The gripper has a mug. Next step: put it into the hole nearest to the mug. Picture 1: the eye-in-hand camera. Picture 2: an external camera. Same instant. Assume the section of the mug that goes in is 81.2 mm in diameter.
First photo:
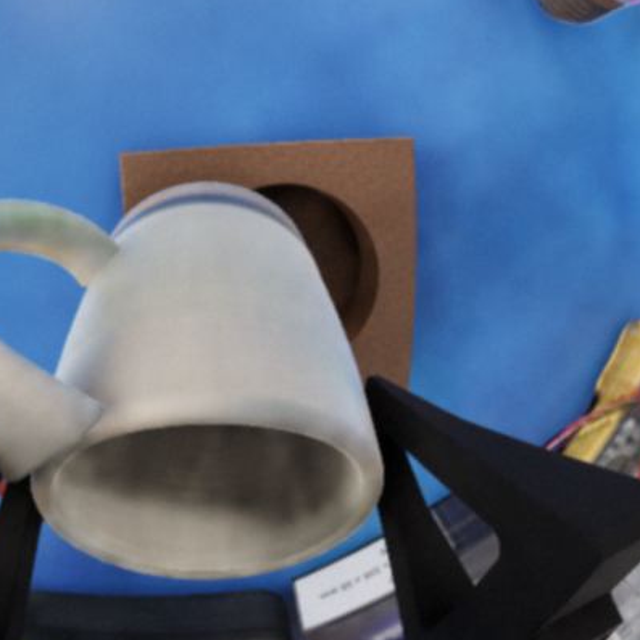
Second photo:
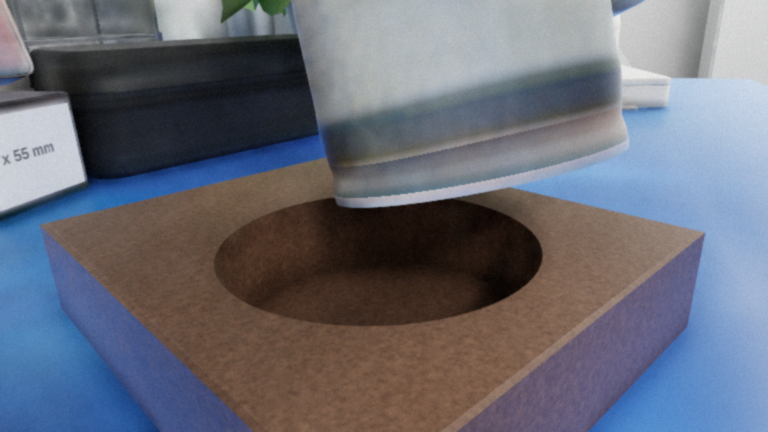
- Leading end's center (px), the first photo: [206, 283]
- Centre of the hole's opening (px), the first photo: [285, 283]
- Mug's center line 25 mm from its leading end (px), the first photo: [207, 320]
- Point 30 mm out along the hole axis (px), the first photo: [298, 305]
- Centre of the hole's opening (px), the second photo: [378, 241]
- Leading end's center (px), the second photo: [474, 171]
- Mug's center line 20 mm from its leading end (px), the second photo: [461, 101]
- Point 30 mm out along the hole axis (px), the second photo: [374, 127]
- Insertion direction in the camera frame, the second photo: [0.03, 0.94, 0.34]
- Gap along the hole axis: 13 mm
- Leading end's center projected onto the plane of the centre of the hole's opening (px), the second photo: [473, 215]
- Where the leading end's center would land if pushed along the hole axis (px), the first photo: [206, 275]

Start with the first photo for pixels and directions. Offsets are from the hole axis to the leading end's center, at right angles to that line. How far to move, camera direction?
14 mm away from the camera.

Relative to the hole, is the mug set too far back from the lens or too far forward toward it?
Too far forward toward the lens, 14 mm.

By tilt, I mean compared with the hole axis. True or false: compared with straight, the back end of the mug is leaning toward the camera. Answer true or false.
false

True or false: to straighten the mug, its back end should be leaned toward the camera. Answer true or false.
true
